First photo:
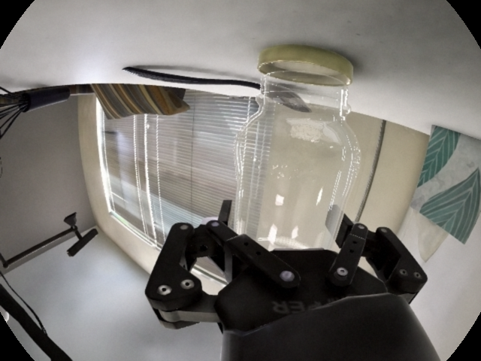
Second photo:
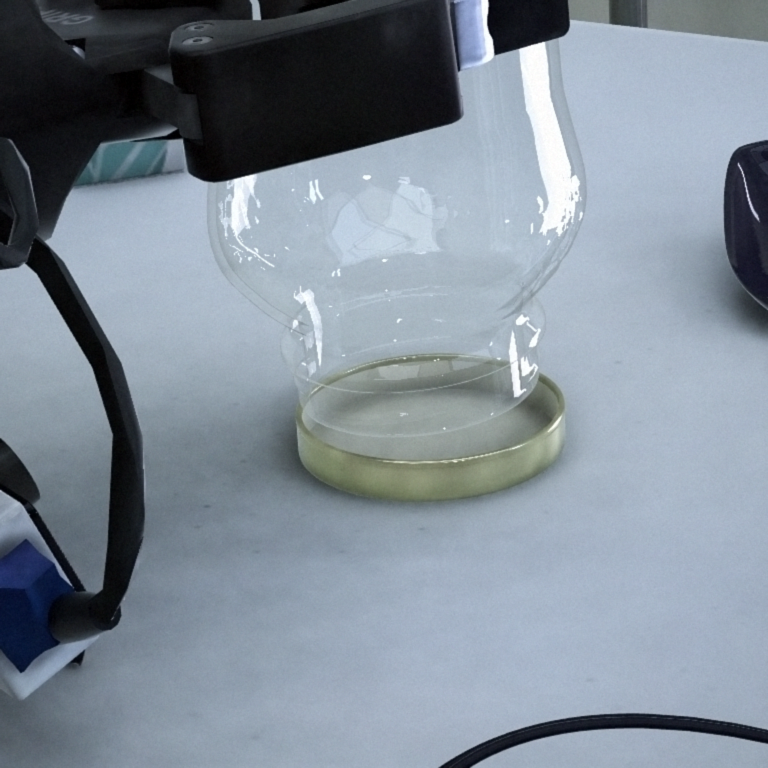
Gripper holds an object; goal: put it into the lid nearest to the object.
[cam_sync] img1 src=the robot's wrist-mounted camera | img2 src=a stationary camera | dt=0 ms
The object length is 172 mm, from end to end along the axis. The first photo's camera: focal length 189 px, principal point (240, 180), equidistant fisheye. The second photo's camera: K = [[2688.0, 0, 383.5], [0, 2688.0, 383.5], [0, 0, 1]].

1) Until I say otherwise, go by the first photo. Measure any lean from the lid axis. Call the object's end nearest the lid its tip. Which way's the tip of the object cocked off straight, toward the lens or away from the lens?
Away

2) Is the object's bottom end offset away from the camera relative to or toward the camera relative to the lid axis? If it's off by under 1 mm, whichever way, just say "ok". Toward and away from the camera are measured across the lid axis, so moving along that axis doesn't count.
Toward

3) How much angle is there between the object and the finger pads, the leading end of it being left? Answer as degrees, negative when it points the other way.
-1.1

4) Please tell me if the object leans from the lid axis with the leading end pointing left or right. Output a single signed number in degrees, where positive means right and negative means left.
-2.4
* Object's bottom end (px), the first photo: (304, 82)
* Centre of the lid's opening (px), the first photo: (304, 75)
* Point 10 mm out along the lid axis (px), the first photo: (303, 89)
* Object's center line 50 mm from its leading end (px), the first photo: (298, 154)
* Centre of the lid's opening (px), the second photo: (429, 405)
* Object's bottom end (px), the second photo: (419, 387)
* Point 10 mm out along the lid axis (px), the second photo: (428, 367)
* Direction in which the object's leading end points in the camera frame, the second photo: [0.12, 0.91, 0.40]
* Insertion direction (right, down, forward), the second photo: [0.05, 0.92, 0.39]
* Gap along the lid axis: 0.59 cm
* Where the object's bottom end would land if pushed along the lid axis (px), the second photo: (420, 409)
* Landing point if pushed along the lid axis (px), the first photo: (305, 74)

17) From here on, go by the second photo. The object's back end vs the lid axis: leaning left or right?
Left

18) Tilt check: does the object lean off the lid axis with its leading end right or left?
Right
